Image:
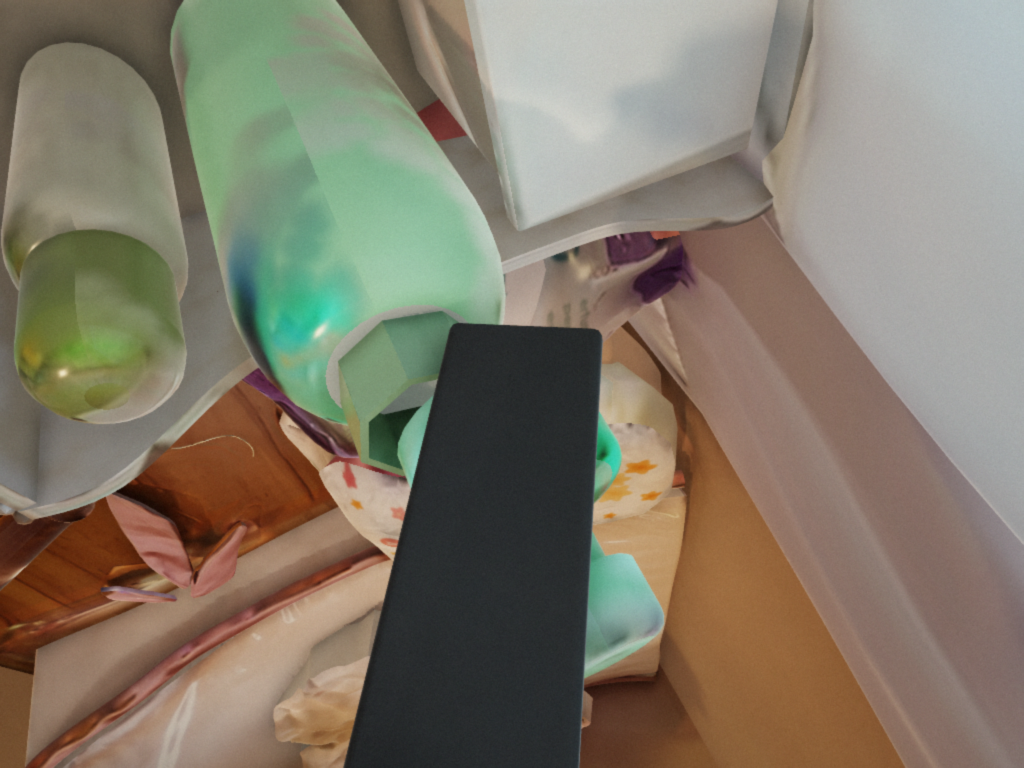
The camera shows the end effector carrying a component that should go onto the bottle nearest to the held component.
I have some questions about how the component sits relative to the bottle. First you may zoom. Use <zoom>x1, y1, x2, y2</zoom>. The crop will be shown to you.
<zoom>190, 240, 700, 750</zoom>
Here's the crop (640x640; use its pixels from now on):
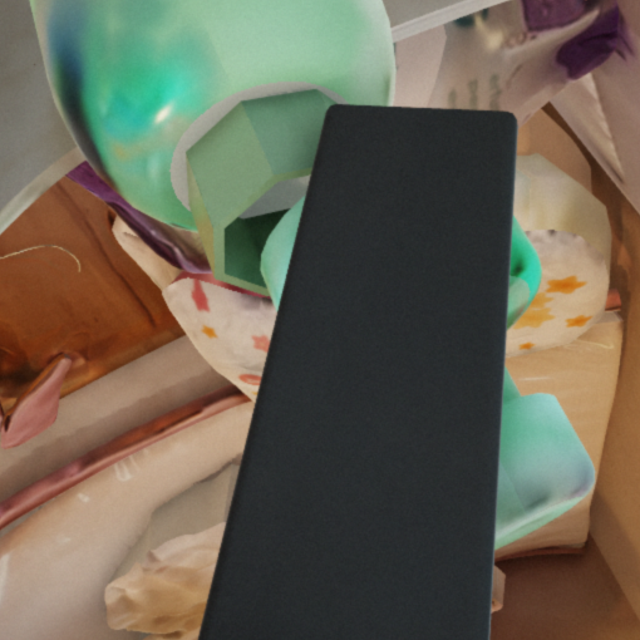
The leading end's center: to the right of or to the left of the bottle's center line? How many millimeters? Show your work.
Leading end at x=376, y=226, bottle at x=308, y=232
Gap along the axis ≈ 3.8 mm
Pushed straight on, it lands at x=366, y=206
Its miss has a component of 63.2 px to the right
Scale that way ≈ 7.2 px/mm
Offset = 63.2 / 7.2 = 8.8 mm
Answer: Right, 8.8 mm
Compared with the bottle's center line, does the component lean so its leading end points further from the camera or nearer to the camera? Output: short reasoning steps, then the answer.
If it were straight, the component would be seen about 57° from end-on
It's seen about 61° from end-on
Its tail end leans 61 - 57 = 4° further from the camera, so its leading end points nearer to the camera
Answer: Nearer
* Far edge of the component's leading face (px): x=396, y=275
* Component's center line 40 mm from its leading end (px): x=518, y=508
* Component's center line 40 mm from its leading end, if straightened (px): x=520, y=501
